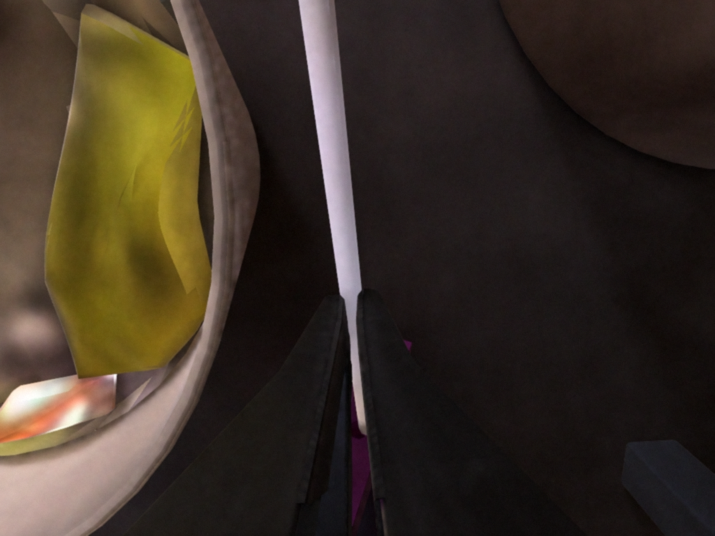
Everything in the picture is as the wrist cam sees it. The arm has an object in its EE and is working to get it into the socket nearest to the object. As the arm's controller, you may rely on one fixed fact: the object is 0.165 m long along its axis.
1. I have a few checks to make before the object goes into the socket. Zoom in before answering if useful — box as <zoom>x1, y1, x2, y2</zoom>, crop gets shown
<zoom>320, 390, 420, 490</zoom>
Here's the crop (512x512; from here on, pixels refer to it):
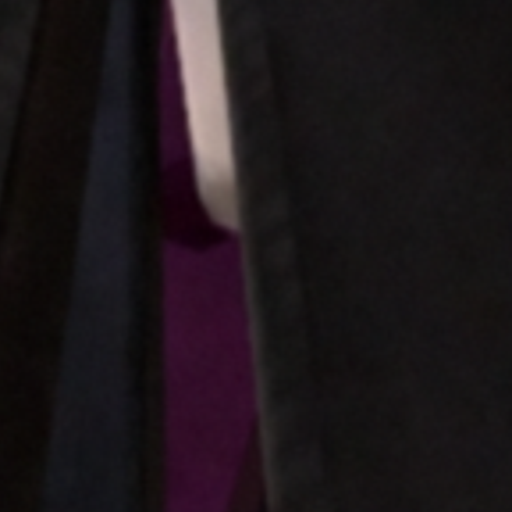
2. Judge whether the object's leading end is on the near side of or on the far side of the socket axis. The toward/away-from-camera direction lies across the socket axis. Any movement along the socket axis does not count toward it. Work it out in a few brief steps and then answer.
Leading end at x=239, y=196, socket at x=197, y=201
Gap along the axis ≈ 4.3 mm
Pushed straight in, it lands at x=239, y=217
Its miss has a component of 16.1 px to the near side
Scale that way ≈ 13.25 px/mm
Offset = 16.1 / 13.25 = 1.2 mm
Answer: near side
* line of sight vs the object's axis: 22°
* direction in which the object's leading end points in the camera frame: [0.06, 0.69, 0.72]
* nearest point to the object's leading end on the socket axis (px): x=197, y=179
